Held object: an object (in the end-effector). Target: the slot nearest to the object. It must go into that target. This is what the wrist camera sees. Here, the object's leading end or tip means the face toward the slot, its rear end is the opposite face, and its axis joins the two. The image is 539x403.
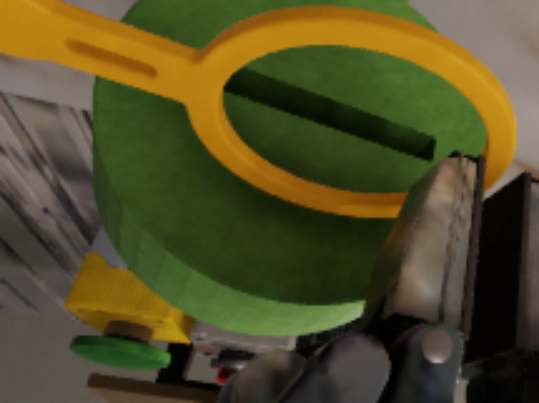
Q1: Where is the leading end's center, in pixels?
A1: (310, 201)

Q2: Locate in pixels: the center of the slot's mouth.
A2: (322, 110)

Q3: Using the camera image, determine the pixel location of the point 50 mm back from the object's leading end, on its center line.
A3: (395, 76)

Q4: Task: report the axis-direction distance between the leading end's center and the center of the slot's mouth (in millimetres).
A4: 3.0 mm

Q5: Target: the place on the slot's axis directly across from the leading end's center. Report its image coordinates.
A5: (325, 104)

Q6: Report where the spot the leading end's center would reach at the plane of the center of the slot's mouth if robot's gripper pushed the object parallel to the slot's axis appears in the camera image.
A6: (307, 206)

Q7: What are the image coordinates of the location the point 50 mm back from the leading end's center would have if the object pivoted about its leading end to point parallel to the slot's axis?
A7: (389, 96)

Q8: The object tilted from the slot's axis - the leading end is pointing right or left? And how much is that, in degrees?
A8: Left, 1°

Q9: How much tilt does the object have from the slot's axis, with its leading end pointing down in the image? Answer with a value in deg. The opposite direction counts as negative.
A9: 5

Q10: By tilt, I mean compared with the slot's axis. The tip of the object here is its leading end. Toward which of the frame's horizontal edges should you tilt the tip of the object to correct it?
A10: Toward the top edge

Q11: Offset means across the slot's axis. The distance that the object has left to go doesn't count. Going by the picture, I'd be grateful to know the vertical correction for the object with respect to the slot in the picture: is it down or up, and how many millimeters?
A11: Up, 26.2 mm

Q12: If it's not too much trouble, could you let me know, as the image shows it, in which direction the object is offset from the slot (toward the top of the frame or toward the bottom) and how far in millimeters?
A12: Toward the bottom of the frame, 26.2 mm
